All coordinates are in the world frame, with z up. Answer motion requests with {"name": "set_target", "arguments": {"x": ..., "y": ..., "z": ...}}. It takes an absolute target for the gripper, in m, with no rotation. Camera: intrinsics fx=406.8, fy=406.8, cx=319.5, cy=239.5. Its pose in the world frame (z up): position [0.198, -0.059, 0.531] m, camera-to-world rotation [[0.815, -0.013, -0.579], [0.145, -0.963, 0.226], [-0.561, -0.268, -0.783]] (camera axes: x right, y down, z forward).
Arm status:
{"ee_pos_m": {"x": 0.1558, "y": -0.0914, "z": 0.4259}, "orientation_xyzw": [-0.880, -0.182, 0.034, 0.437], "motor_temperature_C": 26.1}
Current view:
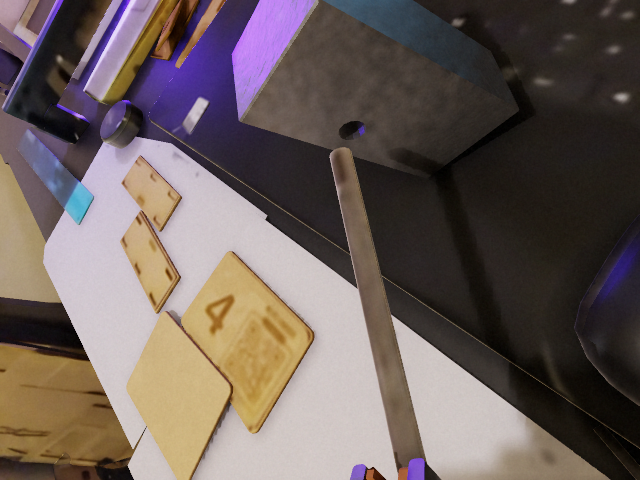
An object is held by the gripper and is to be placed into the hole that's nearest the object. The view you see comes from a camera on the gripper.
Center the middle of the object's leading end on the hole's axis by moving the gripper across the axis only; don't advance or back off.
{"name": "set_target", "arguments": {"x": 0.1593, "y": -0.0900, "z": 0.4188}}
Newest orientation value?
[-0.880, -0.182, 0.034, 0.437]
